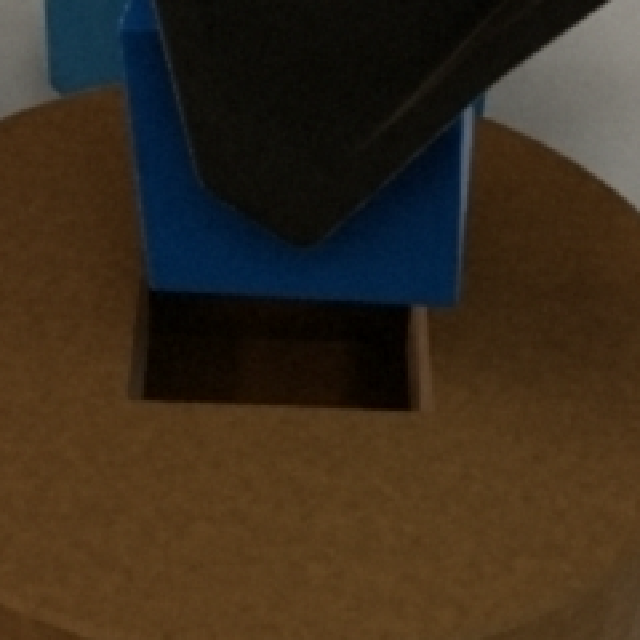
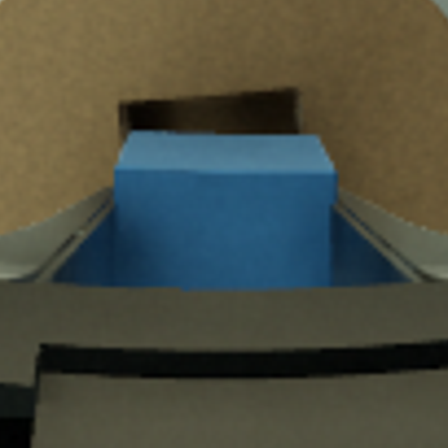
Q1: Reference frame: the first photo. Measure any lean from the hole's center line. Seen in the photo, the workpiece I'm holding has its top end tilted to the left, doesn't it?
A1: Yes

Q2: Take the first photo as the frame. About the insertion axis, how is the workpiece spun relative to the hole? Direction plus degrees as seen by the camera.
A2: CW 7°

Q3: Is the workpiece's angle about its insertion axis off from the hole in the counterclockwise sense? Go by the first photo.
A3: No.

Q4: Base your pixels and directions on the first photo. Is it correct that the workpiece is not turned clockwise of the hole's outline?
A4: No

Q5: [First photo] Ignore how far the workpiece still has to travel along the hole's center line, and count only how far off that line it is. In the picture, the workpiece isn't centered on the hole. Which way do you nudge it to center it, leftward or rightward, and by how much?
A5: Leftward, 3.2 mm

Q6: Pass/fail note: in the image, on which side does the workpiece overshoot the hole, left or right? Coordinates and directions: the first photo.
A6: Right

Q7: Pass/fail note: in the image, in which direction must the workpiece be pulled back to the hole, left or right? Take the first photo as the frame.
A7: Left
